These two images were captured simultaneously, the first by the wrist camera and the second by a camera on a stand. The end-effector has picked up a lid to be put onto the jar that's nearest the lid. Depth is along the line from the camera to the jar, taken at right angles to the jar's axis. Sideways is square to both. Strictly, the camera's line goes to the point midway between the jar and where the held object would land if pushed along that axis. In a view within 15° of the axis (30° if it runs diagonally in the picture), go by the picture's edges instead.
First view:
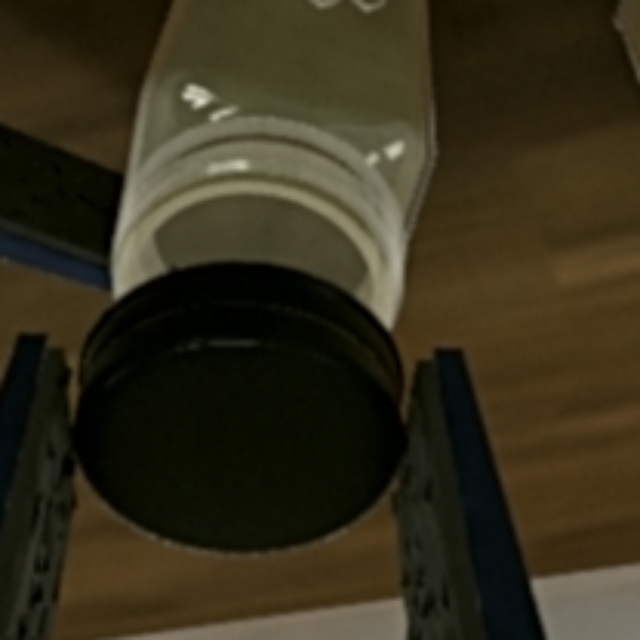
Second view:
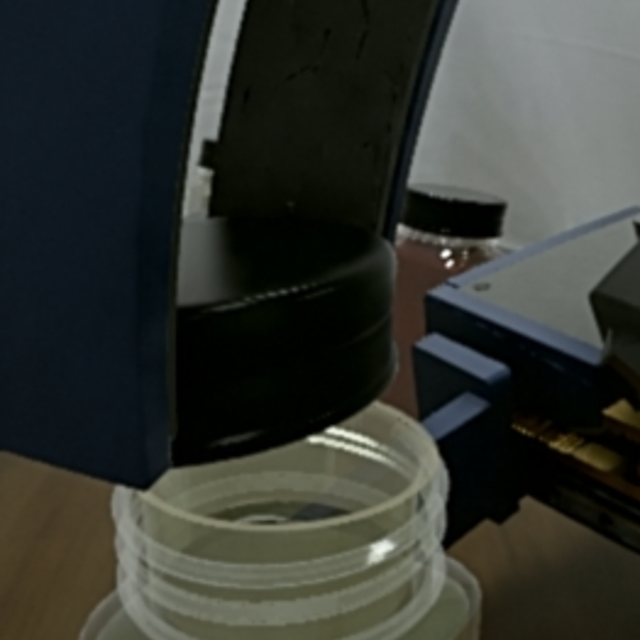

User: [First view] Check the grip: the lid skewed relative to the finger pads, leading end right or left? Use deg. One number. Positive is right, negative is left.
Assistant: 1
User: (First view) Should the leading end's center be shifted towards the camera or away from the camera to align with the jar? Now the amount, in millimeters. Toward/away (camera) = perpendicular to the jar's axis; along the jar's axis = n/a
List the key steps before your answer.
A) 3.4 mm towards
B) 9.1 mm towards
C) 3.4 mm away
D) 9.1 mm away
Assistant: The first view: leading end at [242, 383], jar at [253, 302]
The second view: leading end at [213, 377], jar at [279, 445]
Let g be the gap along the axis, d the offset away from the first view's camera, and s the offset to the right in the first view
s ≈ 0.2 mm
In the first view it looks 10.5 mm out along the axis: 0.59 g + 0.81 d = 10.5
In the second view it looks 6.7 mm out along the axis: 0.92 g + 0.21 d - 0.34 s = 6.7
Solving: g = 5.3 mm, d = 9.1 mm
So: B
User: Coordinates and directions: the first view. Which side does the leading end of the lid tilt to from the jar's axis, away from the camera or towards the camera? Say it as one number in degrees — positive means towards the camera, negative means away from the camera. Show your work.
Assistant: Leading end at [242, 383]
10 mm back along its center line: [239, 441]
If it were straight, that would be at [233, 436]
The difference has a component of 5.0 px away from the camera
At about 6.09 px/mm, that's 5.0 / 6.09 = 0.8 mm
Its back end leans asin(0.8 / 10) = 5° that way, so its leading end points towards the camera
So: 5
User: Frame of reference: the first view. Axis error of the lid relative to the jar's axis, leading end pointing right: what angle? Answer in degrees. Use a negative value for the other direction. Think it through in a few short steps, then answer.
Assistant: Leading end at [242, 383]
10 mm back along its center line: [239, 441]
If it were straight, that would be at [233, 436]
The difference has a component of 6.0 px right
At about 8.26 px/mm, that's 6.0 / 8.26 = 0.7 mm
Its back end leans asin(0.7 / 10) = 4° that way, so its leading end points left
So: -4
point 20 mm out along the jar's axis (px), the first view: [237, 405]
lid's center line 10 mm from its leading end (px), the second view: [210, 280]
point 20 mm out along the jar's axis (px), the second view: [297, 245]
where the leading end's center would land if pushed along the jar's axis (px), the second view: [212, 427]
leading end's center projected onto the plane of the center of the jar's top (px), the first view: [246, 357]
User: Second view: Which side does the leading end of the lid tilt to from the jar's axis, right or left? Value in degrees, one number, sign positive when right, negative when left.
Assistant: 6
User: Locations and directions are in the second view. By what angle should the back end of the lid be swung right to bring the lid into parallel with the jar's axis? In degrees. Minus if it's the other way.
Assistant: 6
